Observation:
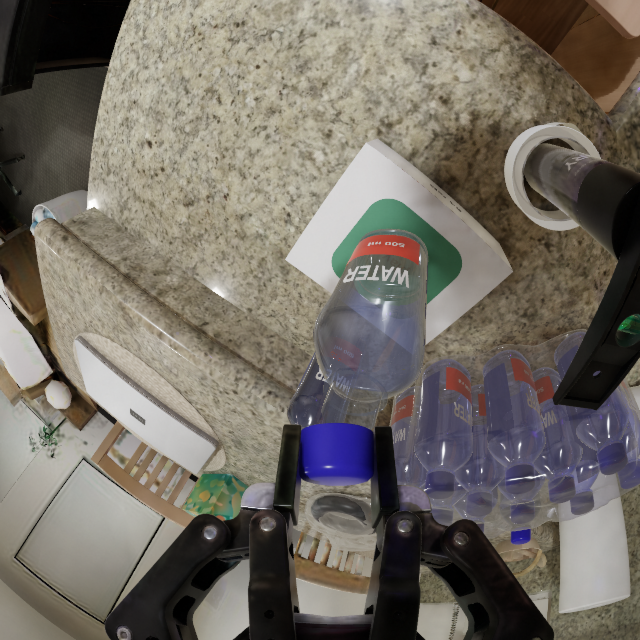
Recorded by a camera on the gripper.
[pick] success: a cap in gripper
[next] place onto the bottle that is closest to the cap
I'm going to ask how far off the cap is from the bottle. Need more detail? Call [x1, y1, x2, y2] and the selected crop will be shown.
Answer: [280, 350, 420, 490]
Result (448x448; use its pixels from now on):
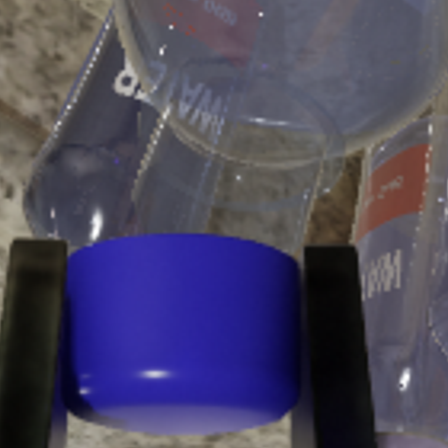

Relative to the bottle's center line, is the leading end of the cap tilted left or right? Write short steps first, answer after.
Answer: Leading end at (180, 272)
20 mm back along its center line: (177, 421)
If it were straight, that would be at (135, 403)
The difference has a component of 46.7 px right
At about 8.26 px/mm, that's 46.7 / 8.26 = 5.7 mm
Its rear end leans asin(5.7 / 20) = 17° that way, so its leading end points left
=> left

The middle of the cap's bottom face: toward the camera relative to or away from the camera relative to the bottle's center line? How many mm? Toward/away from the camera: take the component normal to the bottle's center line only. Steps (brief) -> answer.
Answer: Leading end at (180, 272), bottle at (215, 217)
Gap along the axis ≈ 12.7 mm
Pushed straight on, it lands at (205, 198)
Its miss has a component of 15.0 px toward the camera
Scale that way ≈ 4.17 px/mm
Offset = 15.0 / 4.17 = 3.6 mm
=> toward, 3.6 mm

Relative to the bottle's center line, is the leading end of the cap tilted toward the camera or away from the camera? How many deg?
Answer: toward, 13 degrees

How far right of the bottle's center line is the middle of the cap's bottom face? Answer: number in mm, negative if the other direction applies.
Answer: -2.1

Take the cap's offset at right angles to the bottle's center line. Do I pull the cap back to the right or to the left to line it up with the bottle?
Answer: right

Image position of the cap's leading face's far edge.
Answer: (163, 304)

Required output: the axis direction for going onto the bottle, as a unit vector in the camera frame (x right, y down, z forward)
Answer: [0.30, -0.57, 0.77]

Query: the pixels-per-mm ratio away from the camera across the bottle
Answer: 4.1

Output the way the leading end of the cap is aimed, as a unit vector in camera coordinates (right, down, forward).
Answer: [0.04, -0.78, 0.62]

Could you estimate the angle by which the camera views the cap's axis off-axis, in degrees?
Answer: 72 degrees
